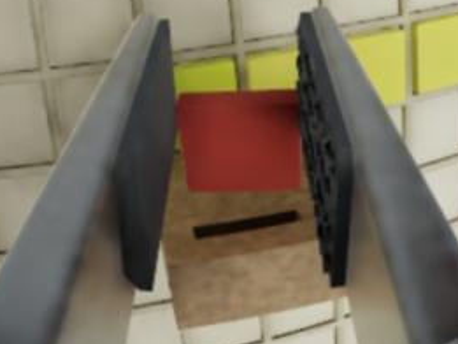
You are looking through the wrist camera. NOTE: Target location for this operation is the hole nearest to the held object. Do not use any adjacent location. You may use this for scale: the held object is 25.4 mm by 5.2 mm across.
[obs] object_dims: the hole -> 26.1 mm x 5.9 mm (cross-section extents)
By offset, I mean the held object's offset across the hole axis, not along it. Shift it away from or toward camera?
Away

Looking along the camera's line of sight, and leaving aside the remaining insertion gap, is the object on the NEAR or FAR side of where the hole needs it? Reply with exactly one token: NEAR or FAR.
NEAR

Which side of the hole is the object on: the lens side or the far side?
the lens side

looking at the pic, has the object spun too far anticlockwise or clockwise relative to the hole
clockwise

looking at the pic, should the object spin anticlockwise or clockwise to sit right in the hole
anticlockwise

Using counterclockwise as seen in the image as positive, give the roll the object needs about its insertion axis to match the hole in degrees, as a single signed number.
14

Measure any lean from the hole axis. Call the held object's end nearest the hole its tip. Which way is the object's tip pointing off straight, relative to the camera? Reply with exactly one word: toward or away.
away

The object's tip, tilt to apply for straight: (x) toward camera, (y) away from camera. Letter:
x
